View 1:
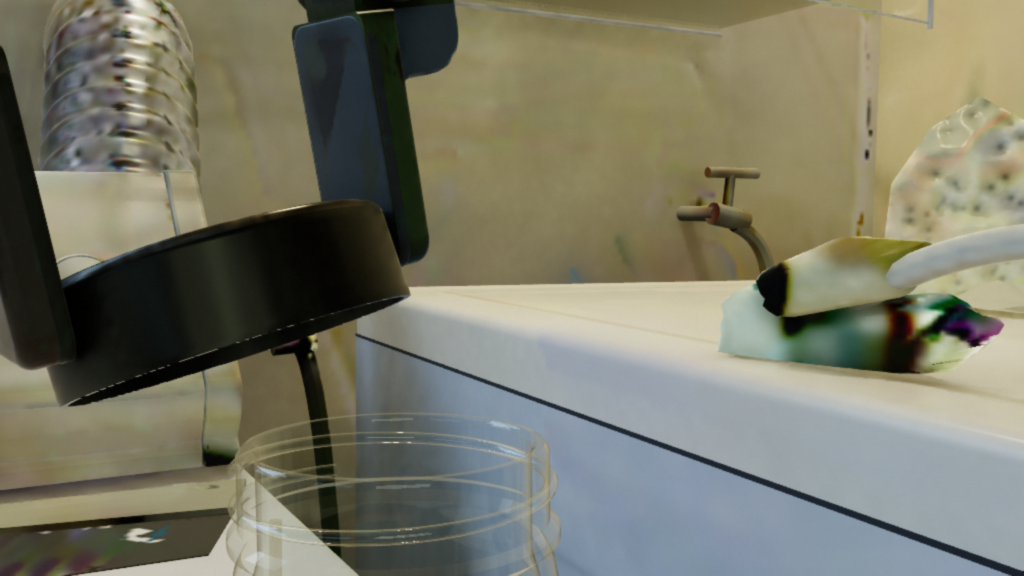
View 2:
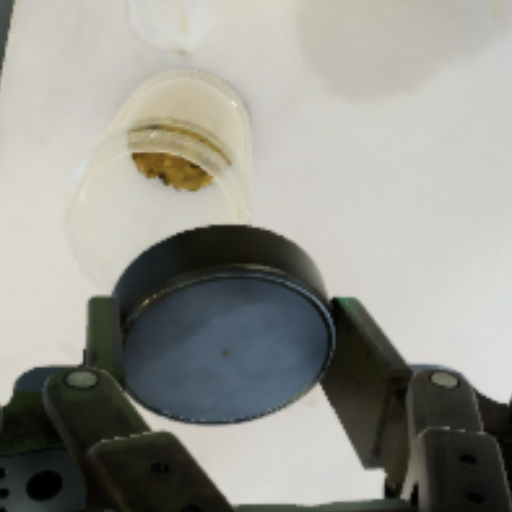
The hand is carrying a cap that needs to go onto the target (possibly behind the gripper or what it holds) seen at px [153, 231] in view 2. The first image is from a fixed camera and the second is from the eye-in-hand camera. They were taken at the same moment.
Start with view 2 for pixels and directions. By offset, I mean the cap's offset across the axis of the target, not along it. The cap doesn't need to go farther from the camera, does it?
No, it doesn't.
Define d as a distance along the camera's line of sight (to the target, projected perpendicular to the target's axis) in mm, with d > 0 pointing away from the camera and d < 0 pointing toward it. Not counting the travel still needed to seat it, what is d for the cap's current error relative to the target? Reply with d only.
10.1
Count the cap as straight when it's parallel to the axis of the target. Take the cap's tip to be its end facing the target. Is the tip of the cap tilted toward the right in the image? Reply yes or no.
no
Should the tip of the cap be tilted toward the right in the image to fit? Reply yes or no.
yes
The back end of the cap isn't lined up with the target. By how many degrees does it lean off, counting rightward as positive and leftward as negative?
+14°
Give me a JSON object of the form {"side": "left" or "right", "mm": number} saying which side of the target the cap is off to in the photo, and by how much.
{"side": "right", "mm": 19.3}
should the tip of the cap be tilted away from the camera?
yes
